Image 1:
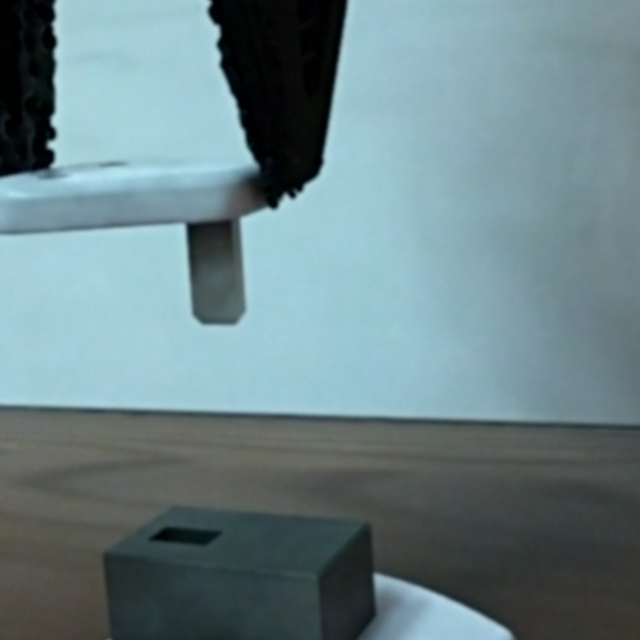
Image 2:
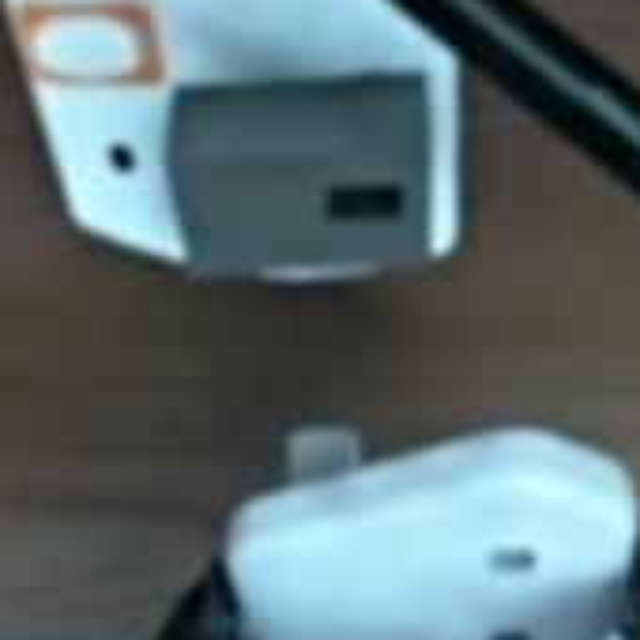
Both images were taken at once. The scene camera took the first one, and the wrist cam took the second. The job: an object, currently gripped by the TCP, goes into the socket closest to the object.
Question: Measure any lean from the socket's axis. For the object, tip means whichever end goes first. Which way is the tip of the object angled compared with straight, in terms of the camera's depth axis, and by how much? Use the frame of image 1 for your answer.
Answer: Away from the camera, 3°
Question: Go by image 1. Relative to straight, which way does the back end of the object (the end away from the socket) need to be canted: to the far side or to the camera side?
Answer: Far side
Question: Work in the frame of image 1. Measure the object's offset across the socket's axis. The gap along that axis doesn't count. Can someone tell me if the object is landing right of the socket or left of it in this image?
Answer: It's landing right of it.
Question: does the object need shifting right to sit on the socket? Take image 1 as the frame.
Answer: no
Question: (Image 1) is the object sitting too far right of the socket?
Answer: yes
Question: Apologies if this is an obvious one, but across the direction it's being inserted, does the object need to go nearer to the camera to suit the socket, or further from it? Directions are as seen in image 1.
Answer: nearer
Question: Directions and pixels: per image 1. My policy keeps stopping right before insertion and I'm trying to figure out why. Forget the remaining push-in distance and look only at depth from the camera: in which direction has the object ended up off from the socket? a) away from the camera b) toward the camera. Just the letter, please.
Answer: a
